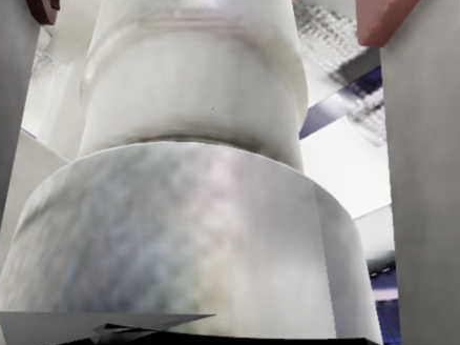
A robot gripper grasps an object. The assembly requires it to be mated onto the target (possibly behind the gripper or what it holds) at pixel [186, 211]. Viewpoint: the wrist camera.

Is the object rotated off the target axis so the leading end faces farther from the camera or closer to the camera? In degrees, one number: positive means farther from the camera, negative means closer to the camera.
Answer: 0
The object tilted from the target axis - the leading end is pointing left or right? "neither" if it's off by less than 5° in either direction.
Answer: neither
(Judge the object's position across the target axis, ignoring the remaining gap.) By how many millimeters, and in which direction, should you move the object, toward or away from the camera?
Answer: 10.2 mm away from the camera
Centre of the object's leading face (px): (185, 255)
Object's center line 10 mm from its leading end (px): (182, 304)
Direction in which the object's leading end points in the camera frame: [0.11, -0.67, 0.73]
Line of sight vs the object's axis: 58°
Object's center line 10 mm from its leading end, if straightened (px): (183, 304)
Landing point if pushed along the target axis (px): (188, 182)
